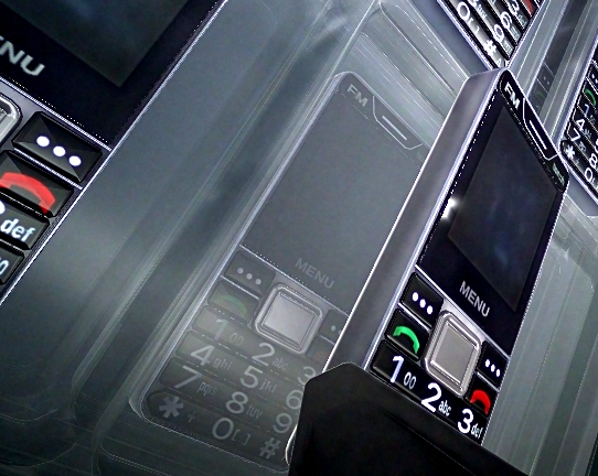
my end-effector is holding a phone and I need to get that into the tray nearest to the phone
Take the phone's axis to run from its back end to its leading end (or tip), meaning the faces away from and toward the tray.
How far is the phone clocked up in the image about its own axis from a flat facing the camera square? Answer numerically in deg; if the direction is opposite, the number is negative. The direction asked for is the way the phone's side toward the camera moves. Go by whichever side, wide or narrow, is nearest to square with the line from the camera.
28
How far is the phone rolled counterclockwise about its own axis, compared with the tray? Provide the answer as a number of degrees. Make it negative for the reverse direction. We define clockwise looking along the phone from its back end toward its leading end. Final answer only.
-1
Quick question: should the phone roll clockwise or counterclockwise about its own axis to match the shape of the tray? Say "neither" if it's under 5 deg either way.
neither
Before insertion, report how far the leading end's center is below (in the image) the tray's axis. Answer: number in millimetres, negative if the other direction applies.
1.1
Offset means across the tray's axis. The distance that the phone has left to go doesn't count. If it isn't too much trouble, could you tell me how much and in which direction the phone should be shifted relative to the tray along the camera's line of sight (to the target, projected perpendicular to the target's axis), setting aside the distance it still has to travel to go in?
12.3 mm toward the camera
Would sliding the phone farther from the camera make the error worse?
Yes
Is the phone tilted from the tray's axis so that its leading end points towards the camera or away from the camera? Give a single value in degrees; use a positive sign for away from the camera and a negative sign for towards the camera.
-8
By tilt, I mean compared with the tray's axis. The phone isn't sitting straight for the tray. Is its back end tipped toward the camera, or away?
Away
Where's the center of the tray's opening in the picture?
[375, 274]
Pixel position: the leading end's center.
[437, 283]
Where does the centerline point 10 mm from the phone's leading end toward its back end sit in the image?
[466, 285]
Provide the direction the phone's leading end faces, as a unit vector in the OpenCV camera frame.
[-0.74, 0.00, 0.67]
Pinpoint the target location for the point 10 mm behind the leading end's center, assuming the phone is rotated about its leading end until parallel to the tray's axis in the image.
[462, 285]
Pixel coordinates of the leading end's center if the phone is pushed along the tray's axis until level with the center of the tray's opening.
[408, 281]
